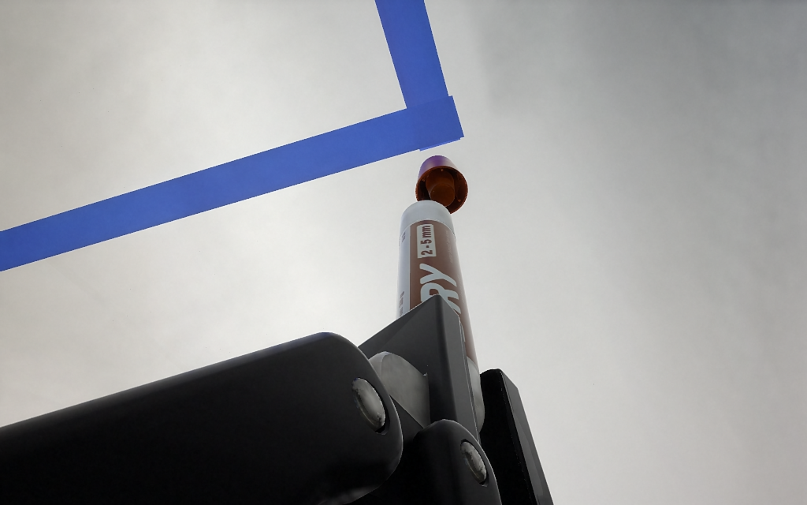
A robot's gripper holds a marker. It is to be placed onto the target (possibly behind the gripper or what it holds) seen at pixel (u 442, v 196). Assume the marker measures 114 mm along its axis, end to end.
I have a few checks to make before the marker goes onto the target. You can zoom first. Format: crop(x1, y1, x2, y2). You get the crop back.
crop(400, 150, 500, 250)
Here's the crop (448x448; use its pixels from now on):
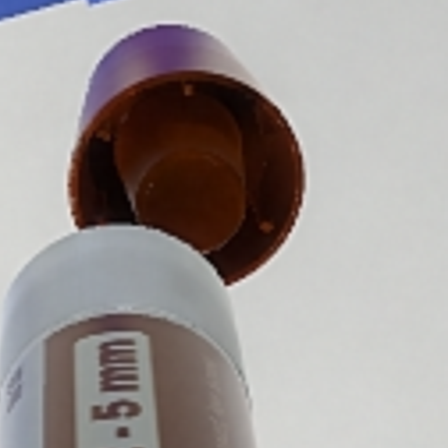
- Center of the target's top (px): (191, 206)
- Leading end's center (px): (116, 333)
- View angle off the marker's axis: 23 degrees
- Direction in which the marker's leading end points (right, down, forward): [0.01, -0.44, 0.90]
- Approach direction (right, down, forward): [-0.01, -0.42, 0.91]
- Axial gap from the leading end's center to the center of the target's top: 13 mm
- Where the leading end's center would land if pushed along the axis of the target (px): (108, 271)
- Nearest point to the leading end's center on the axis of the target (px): (205, 265)
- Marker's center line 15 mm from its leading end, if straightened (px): (127, 415)
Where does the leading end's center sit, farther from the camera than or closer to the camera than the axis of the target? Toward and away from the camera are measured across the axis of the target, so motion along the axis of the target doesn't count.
Farther
